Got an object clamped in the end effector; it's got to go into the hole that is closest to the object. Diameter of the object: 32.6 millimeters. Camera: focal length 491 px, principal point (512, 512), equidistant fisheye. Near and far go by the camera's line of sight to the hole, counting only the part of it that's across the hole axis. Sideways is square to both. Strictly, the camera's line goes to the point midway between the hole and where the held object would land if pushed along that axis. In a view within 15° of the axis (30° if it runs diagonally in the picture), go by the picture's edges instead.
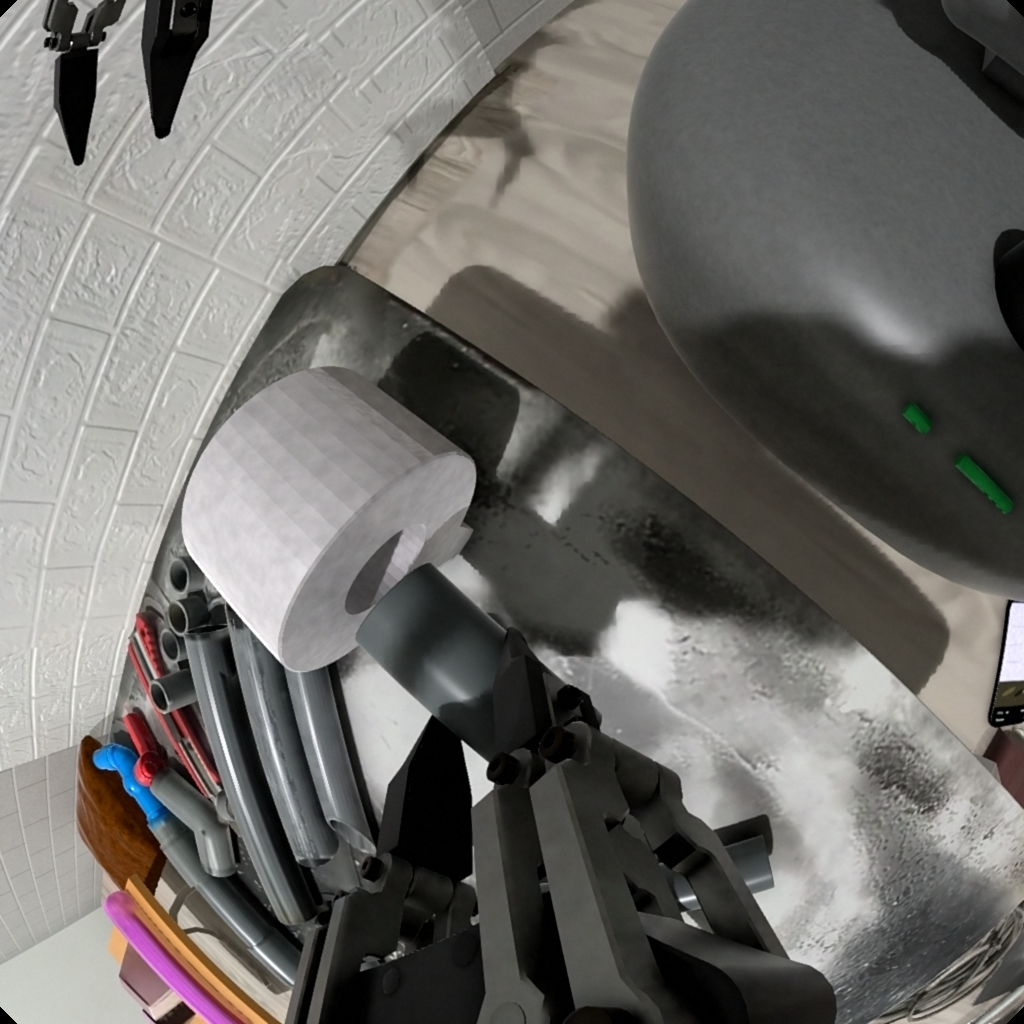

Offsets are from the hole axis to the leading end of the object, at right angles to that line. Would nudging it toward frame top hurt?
No

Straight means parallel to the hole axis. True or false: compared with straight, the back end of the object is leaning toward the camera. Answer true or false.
false

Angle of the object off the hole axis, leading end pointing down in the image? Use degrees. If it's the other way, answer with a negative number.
-2

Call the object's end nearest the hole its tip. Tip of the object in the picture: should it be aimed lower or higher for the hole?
lower
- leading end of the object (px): (393, 602)
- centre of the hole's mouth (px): (387, 570)
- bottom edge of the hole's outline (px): (348, 614)
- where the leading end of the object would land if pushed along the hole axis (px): (374, 585)
